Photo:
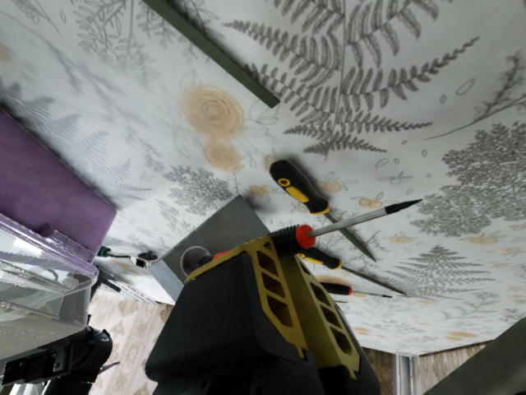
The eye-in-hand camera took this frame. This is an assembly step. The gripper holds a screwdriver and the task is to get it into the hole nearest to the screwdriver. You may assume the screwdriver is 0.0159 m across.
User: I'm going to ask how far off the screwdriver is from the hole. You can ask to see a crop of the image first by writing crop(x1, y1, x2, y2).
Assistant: crop(160, 220, 260, 320)
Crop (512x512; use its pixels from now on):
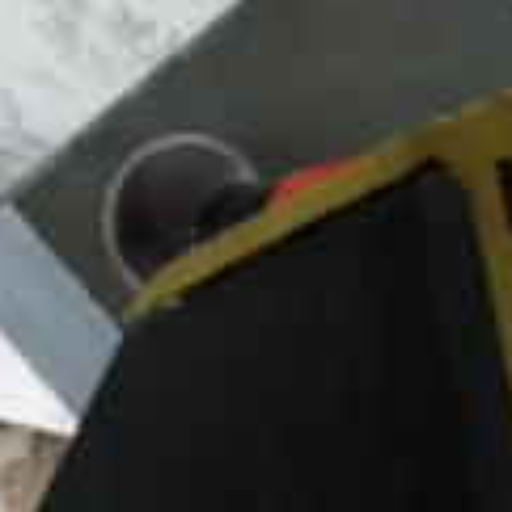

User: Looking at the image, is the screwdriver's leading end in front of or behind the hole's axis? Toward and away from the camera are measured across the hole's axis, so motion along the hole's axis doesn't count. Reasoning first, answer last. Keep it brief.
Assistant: Leading end at (240, 243), hole at (189, 220)
Gap along the axis ≈ 9.7 mm
Pushed straight in, it lands at (212, 254)
Its miss has a component of 8.6 px away from the viewer
Scale that way ≈ 6.98 px/mm
Offset = 8.6 / 6.98 = 1.2 mm
So: Behind

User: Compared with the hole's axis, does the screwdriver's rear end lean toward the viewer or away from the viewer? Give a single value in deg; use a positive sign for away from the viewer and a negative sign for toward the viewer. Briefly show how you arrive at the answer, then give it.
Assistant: If it were straight, the screwdriver would be seen about 24° from end-on
It's seen about 30° from end-on
Its rear end leans 30 - 24 = 6° away from the viewer, so its leading end points toward the viewer
So: +6
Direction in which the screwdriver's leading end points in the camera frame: [-0.62, 0.32, 0.71]
